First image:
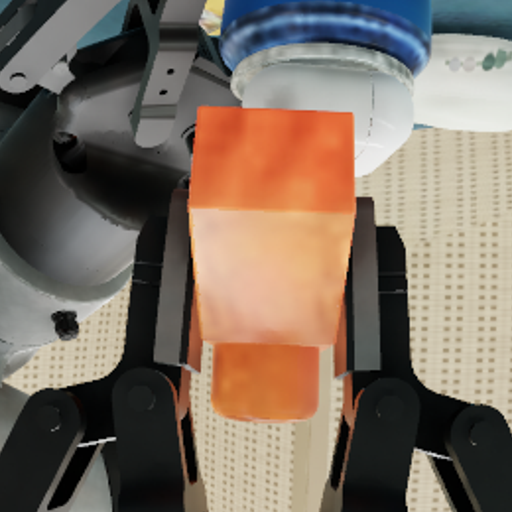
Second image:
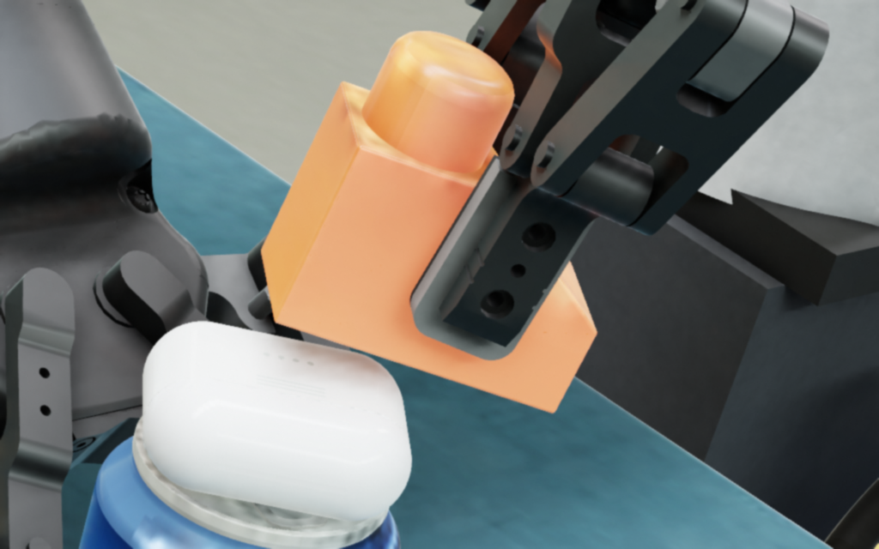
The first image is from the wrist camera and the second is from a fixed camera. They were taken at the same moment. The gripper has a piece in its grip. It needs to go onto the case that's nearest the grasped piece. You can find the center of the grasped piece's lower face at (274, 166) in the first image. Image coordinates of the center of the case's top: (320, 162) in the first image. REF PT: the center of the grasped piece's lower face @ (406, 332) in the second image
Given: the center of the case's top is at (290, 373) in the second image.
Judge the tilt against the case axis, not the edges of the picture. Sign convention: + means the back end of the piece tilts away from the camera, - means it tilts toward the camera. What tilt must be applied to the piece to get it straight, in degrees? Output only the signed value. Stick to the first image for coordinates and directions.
+8
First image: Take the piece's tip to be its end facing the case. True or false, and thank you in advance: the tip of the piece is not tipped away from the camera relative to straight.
False
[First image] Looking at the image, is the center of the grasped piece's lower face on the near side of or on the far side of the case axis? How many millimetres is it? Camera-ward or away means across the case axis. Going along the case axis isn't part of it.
24.0 mm to the near side
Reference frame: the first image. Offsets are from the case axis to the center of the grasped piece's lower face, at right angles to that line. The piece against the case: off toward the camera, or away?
toward the camera
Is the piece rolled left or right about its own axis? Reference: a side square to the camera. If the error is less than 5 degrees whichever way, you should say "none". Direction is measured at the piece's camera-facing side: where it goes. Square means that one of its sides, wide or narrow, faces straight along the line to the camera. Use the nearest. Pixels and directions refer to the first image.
none
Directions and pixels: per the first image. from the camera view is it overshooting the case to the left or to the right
to the left
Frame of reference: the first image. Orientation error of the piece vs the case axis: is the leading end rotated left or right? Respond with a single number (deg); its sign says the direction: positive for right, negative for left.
-1
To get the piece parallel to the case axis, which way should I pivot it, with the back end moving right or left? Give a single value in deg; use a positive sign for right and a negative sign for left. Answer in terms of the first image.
-1
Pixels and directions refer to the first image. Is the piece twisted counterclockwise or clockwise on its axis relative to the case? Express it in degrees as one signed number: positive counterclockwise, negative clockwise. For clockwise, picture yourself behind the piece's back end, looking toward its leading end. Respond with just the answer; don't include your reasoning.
4
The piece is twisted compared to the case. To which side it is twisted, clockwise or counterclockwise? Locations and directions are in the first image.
Counterclockwise
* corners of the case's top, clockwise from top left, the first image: (262, 138), (398, 148), (363, 180), (256, 173)
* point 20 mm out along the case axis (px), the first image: (317, 233)
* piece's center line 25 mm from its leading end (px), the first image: (270, 271)
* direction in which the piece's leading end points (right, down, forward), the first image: [0.02, -0.92, 0.38]
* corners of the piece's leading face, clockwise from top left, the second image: (259, 251), (529, 341), (554, 415), (273, 323)
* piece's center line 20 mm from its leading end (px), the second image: (447, 250)
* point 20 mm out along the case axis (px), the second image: (316, 285)
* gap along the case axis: 7.2 mm
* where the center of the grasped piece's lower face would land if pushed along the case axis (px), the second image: (396, 363)
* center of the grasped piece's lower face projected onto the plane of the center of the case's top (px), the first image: (276, 137)
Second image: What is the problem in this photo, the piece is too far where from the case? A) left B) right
B
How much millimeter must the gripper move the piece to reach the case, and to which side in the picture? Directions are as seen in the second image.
19.6 mm to the left
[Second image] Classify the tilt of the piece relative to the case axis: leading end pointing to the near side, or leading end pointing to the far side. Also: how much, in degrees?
1 degree to the near side
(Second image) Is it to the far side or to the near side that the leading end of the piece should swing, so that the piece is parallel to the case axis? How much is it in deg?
1 degree to the far side
